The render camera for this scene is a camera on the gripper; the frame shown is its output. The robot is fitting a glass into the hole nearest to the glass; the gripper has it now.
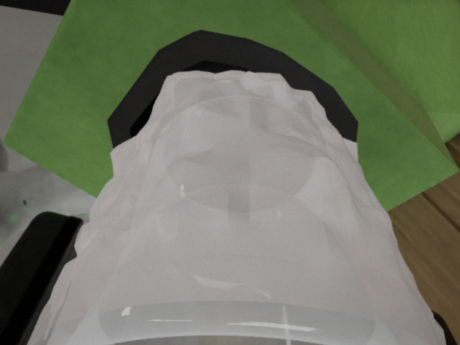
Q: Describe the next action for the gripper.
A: Tilt the glass's back end 5° left, pivoting on its leading end. Shift the glass 1 mm left and 9 mm farther from the camera. Then guide it straight in.

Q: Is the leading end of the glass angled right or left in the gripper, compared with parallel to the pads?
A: Left

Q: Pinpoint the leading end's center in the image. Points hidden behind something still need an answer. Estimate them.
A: (228, 162)

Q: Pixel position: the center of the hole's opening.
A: (223, 164)

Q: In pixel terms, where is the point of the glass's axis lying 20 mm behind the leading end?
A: (225, 222)

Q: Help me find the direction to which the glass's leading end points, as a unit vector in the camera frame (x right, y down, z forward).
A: [0.03, -0.68, 0.73]

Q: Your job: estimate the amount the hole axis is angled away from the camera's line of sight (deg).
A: 40

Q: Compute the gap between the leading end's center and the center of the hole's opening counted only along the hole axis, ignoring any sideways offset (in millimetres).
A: 10

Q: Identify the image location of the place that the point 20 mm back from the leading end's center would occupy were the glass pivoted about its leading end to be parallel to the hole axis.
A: (218, 220)

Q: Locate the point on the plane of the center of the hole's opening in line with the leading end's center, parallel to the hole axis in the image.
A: (232, 140)
